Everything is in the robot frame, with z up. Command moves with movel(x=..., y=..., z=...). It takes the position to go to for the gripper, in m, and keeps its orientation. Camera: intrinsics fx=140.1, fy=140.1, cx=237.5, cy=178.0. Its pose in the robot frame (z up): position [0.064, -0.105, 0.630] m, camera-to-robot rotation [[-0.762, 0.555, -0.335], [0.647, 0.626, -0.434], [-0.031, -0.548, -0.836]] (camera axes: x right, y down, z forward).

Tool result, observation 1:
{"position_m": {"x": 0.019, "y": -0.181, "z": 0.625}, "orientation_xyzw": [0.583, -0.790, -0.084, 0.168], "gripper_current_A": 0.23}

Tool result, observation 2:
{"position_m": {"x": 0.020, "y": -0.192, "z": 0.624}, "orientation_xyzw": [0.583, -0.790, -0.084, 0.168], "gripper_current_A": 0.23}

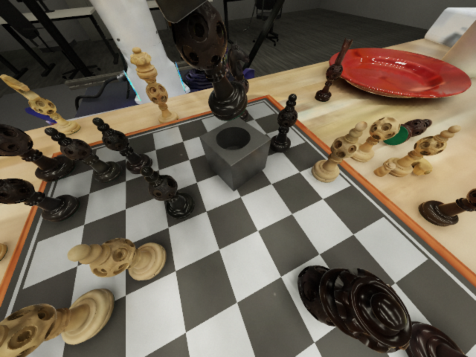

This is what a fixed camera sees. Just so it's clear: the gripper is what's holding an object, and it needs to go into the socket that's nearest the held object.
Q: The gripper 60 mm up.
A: movel(x=0.020, y=-0.192, z=0.684)
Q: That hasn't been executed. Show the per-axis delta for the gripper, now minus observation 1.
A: {"x": 0.001, "y": -0.011, "z": -0.001}
